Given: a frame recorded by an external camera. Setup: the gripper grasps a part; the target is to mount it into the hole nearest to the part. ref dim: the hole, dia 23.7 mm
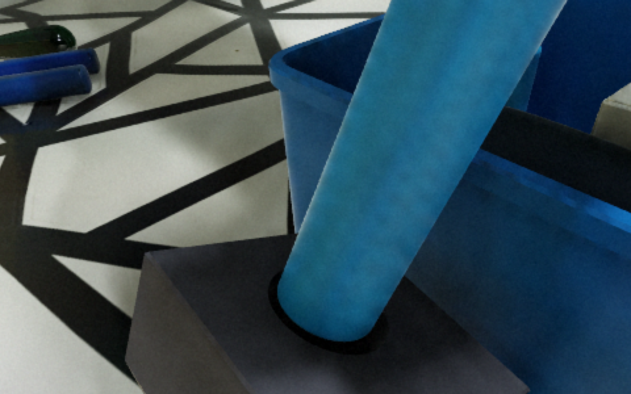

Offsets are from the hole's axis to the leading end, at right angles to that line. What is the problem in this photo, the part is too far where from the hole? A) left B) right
A
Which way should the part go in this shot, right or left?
It should go right.
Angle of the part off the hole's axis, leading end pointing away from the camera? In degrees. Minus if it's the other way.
1
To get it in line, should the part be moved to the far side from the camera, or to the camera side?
To the far side from the camera, 2 mm.
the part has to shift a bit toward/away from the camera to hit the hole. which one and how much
away, 2 mm
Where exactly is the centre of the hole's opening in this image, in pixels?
(329,306)
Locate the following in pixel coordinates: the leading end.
(325,306)
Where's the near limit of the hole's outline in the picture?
(311,343)
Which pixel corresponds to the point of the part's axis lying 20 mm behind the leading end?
(371,211)
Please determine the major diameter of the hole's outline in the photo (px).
130
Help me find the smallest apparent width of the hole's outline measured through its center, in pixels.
74
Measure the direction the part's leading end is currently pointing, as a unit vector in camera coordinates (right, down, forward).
[-0.34, 0.72, 0.61]
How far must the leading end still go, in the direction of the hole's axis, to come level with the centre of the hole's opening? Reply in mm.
1 mm
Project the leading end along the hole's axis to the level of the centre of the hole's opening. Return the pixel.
(322,311)
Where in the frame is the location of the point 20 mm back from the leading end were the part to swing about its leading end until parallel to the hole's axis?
(372,210)
